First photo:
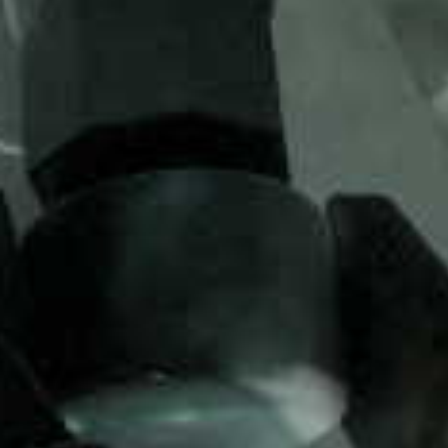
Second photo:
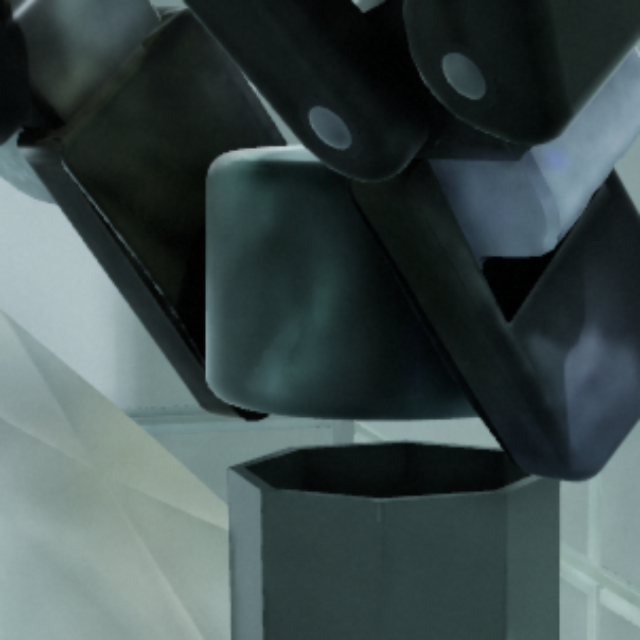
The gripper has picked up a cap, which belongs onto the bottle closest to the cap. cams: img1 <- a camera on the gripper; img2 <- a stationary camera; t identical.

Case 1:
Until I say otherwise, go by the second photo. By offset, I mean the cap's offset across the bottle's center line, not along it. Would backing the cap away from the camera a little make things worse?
Yes
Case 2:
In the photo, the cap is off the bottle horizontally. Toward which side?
The right side
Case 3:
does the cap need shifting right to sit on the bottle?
no
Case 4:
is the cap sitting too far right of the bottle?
yes
